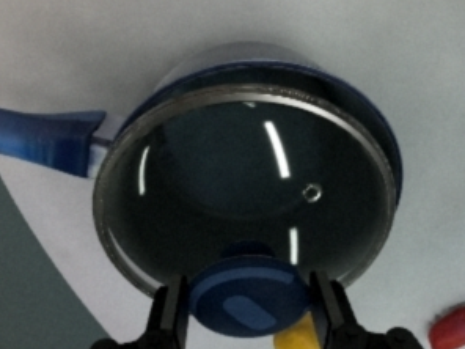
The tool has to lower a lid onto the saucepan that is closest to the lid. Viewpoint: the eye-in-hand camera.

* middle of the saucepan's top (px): (256, 214)
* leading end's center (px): (244, 230)
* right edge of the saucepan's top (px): (402, 194)
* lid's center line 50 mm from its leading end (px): (249, 302)
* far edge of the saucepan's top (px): (265, 304)
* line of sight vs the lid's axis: 42.9°
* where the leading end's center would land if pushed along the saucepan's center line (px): (244, 227)
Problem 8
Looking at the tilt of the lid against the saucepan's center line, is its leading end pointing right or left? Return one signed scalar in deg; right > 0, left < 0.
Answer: 1.3
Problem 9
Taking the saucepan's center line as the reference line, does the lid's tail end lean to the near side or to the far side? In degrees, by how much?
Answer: near side, 0.6°
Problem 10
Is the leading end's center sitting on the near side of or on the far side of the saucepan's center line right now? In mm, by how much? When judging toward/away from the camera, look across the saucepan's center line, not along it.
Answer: far side, 8 mm
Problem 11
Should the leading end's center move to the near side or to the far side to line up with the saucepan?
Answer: near side
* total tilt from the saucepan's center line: 1.4°
